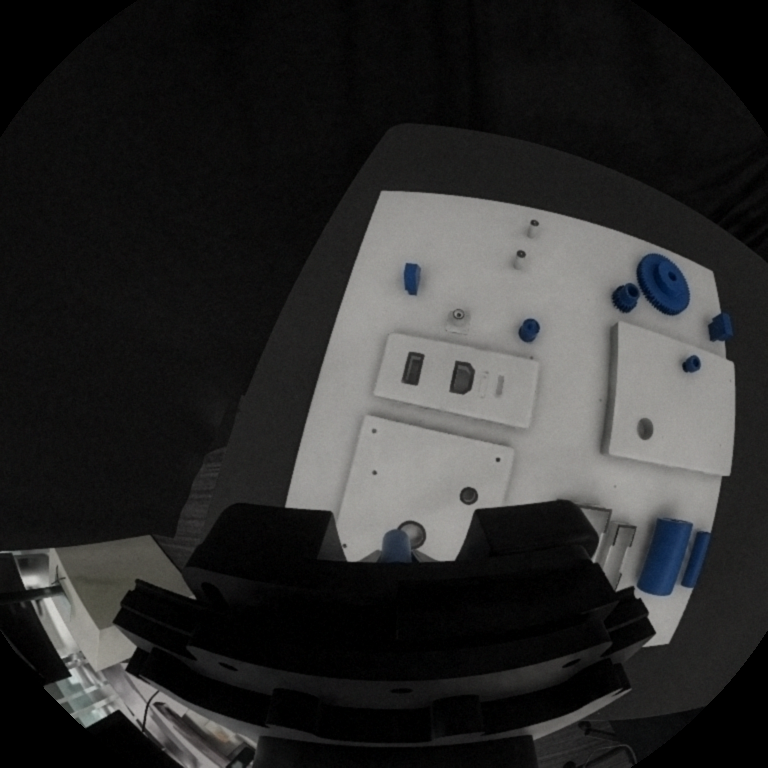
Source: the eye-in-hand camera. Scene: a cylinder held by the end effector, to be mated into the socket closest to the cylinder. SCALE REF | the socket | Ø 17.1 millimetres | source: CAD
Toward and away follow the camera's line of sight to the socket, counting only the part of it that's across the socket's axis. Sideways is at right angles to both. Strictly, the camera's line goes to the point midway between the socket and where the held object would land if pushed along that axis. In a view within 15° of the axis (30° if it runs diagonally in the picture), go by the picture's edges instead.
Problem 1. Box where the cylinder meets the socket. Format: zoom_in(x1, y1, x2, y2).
zoom_in(350, 480, 450, 580)
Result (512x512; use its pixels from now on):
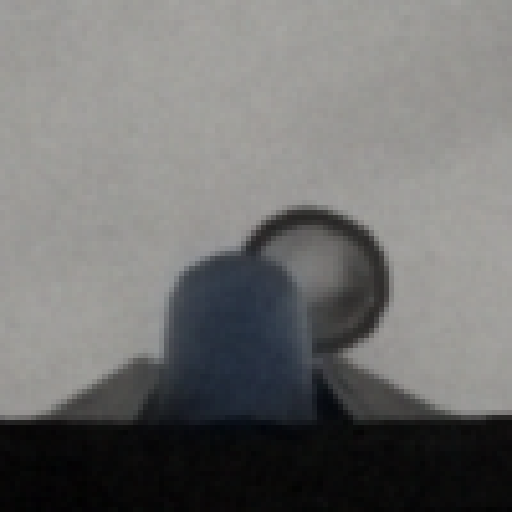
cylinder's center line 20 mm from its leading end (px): (237, 375)
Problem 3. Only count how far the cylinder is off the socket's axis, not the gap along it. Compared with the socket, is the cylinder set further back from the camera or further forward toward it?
Further forward
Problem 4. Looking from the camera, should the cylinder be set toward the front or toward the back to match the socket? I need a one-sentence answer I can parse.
It should be set toward the back.
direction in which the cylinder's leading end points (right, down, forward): [0.03, 0.15, 0.99]
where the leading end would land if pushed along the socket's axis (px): (278, 245)
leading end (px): (235, 313)
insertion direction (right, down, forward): [0.20, 0.22, 0.96]
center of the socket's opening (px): (311, 284)
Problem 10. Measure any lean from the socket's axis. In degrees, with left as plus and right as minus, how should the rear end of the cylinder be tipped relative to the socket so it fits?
+11°
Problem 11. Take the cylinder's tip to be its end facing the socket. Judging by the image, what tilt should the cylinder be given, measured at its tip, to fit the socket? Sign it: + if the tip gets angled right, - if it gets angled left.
11°
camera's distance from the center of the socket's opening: 23.0 cm
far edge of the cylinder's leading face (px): (204, 369)
